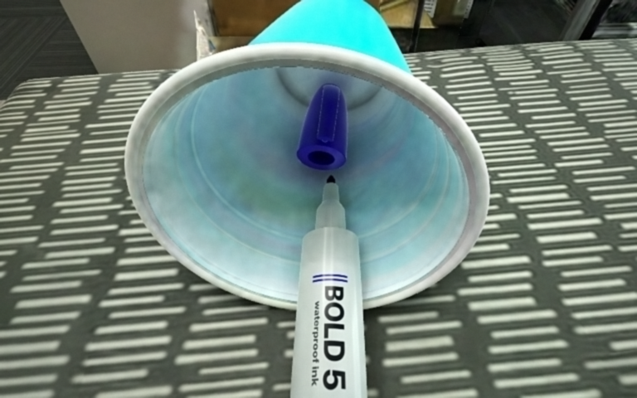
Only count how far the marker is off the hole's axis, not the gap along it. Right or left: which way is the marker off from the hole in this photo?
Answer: It's off to the right.
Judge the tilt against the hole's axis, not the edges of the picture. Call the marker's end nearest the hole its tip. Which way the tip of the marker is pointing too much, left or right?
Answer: It points too much to the left.
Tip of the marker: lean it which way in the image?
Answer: Right
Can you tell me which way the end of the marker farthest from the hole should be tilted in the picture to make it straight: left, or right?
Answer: Left
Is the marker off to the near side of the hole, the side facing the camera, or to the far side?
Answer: far
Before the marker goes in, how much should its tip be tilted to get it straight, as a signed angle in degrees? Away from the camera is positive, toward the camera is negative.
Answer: -10°
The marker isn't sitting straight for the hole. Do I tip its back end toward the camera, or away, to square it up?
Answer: Away
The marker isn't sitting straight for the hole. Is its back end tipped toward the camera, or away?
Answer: Toward
